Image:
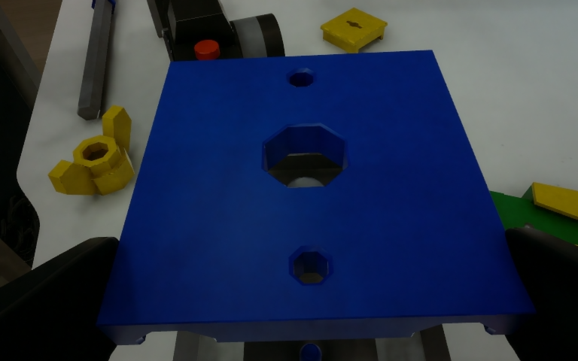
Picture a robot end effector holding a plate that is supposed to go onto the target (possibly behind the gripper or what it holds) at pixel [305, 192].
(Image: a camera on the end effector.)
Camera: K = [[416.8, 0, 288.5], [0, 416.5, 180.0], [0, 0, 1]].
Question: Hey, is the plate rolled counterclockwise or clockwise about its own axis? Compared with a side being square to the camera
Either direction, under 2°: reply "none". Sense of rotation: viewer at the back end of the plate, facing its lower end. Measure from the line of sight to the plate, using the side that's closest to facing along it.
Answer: none

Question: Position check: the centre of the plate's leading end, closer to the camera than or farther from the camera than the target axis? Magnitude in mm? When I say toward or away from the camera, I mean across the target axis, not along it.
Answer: farther, 2 mm

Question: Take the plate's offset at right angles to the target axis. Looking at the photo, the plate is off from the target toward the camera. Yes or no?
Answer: No

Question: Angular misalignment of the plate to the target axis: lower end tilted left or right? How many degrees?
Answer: 0°

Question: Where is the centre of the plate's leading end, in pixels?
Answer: [305, 182]

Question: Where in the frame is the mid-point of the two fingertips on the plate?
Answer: [310, 264]

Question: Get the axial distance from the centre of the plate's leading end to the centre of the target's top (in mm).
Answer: 2 mm

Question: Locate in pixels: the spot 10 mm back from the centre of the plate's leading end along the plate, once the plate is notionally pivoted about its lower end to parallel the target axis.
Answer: [305, 158]

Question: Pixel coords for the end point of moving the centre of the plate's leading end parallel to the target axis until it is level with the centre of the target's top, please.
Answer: [305, 187]
